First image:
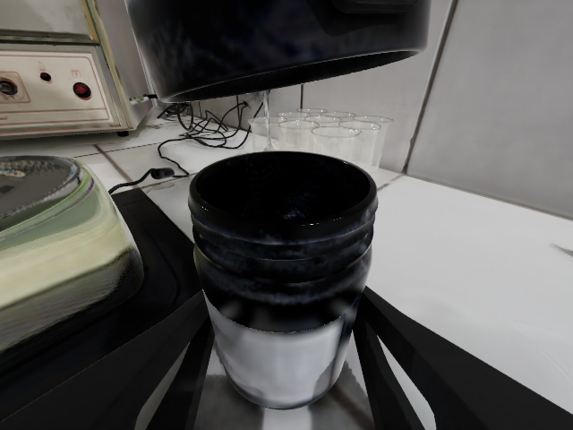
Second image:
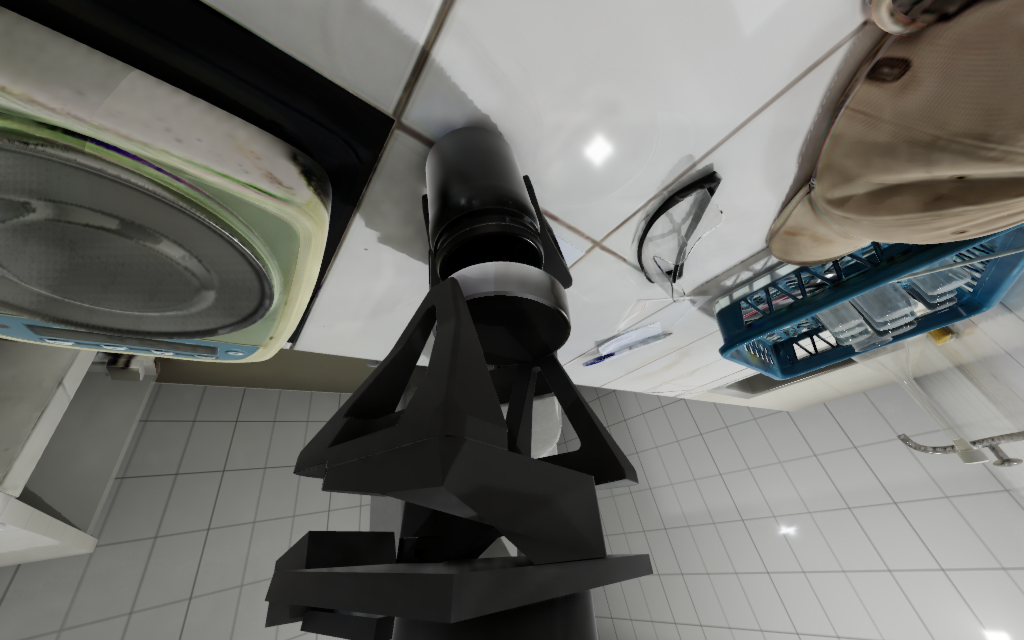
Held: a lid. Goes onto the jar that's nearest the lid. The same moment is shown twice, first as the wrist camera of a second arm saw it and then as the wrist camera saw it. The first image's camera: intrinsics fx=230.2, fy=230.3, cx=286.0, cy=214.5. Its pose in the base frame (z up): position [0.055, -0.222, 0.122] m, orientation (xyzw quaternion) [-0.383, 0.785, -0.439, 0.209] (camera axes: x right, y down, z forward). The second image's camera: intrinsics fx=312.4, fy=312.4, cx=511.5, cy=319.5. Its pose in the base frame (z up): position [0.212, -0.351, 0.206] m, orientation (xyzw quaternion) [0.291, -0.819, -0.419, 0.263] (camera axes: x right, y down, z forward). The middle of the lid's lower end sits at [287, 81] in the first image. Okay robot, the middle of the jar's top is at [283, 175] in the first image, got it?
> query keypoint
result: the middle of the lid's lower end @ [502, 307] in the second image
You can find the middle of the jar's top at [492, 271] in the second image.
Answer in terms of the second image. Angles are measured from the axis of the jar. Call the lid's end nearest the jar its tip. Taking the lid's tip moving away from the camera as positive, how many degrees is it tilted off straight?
5°

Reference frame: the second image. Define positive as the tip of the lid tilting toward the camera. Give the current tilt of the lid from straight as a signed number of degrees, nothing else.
-5

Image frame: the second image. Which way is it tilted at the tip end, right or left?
right

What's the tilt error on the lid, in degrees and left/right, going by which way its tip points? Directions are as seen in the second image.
10° right

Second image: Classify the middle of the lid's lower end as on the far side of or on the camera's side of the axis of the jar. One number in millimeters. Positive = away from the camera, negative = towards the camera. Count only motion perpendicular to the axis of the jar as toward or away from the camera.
-2.5
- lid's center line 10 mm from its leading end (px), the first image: [280, 36]
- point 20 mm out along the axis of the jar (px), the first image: [283, 107]
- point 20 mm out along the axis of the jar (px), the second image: [498, 300]
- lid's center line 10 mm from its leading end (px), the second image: [501, 324]
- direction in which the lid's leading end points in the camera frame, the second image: [-0.01, -0.82, 0.57]
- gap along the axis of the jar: 26.1 mm
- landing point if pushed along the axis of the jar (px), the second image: [493, 268]
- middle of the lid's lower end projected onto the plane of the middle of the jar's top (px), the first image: [286, 172]

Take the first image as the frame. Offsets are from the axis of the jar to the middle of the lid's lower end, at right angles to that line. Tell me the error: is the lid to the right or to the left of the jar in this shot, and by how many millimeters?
To the right, 1.1 millimeters

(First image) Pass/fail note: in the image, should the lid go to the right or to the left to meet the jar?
To the left

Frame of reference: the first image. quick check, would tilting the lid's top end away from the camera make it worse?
yes

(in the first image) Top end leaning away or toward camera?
away
